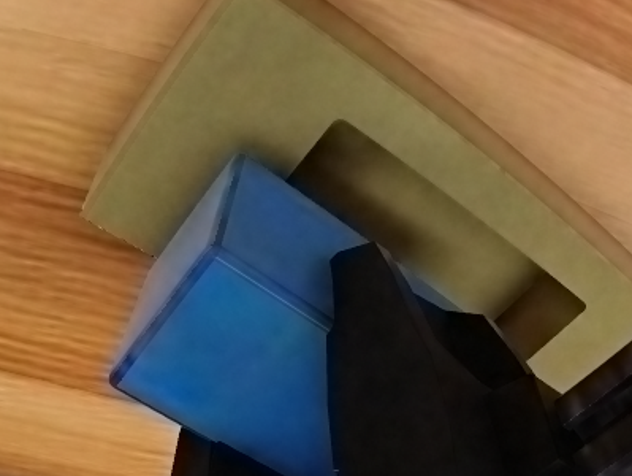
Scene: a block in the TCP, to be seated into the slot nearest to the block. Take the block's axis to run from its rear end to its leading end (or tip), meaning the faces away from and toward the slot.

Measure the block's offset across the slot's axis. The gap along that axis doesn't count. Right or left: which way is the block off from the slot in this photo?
It's off to the left.
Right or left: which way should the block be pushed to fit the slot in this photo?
It should be pushed to the right.
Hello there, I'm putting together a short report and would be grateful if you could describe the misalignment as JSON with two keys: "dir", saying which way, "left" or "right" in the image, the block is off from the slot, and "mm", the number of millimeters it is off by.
{"dir": "left", "mm": 15.2}
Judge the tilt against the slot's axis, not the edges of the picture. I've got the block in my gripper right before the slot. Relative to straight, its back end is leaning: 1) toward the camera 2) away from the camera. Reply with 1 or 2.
1
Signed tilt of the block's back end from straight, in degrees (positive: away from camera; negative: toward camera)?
-3°
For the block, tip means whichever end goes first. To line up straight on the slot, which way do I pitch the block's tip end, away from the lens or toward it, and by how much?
Toward the lens, 3°
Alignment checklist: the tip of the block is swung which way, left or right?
right
